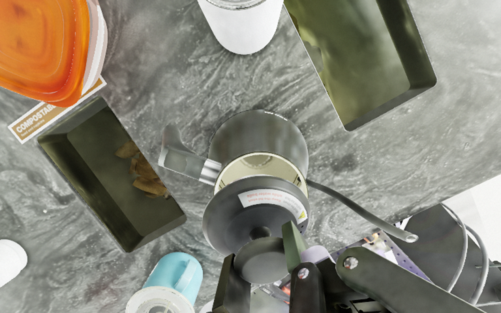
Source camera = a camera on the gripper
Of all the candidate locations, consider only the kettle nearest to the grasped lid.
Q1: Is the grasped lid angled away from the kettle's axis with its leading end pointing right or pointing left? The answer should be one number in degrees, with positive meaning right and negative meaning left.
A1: -8

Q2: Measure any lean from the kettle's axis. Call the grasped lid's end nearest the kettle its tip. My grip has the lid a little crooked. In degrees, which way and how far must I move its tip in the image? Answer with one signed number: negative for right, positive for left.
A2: -8°

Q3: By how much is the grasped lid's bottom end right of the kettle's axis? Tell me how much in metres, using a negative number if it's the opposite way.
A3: -0.005

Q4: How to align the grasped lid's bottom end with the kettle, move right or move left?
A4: Right

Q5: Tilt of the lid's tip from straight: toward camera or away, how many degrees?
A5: Toward, 16°

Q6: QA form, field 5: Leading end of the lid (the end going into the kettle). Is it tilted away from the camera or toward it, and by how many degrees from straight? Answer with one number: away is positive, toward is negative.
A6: -16°

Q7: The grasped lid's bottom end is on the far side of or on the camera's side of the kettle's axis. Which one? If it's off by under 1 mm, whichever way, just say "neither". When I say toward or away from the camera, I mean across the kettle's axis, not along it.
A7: Far side

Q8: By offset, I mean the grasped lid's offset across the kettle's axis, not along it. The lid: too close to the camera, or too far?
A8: Too far

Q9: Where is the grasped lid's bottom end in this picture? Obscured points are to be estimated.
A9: x=255, y=210

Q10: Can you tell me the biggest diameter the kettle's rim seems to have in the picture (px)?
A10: 89 px

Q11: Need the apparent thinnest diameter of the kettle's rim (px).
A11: 82 px

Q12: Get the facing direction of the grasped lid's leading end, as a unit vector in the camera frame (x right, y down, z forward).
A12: [-0.13, -0.46, 0.88]

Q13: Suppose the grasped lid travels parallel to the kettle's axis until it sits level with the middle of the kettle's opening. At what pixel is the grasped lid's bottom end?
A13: x=255, y=203
